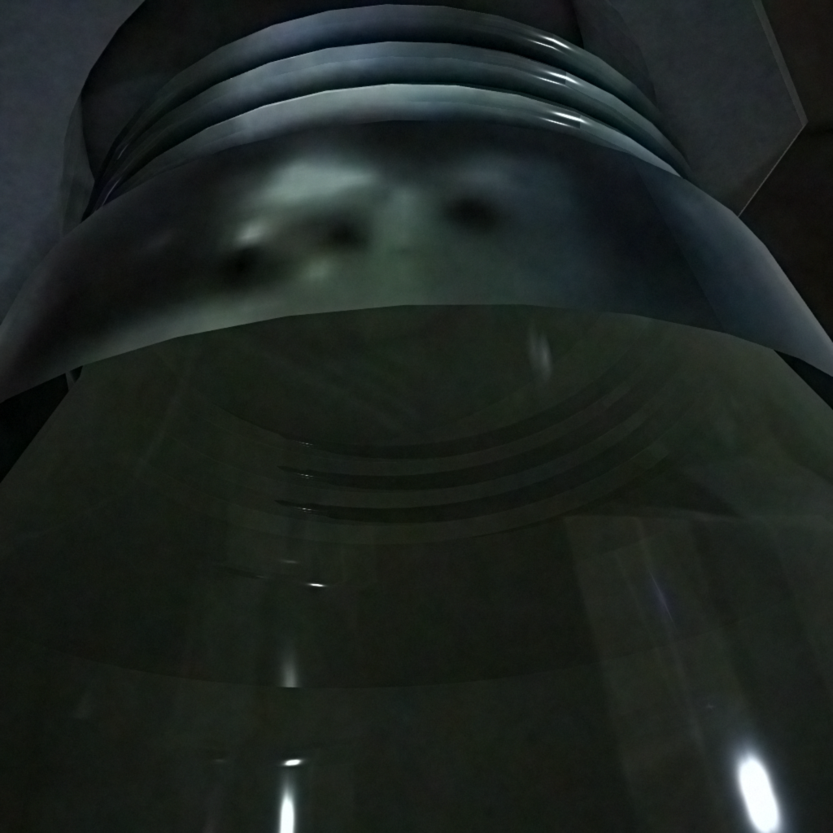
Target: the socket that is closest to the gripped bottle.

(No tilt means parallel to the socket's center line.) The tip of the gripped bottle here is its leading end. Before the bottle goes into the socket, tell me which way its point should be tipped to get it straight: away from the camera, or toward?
Away
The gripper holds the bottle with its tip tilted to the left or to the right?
The tip is tilted to the right.
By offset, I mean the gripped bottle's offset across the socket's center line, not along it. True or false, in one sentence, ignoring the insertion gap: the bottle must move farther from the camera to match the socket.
True, it must move farther from the camera.
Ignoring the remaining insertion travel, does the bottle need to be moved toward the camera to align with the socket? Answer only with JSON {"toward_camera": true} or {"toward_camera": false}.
{"toward_camera": false}
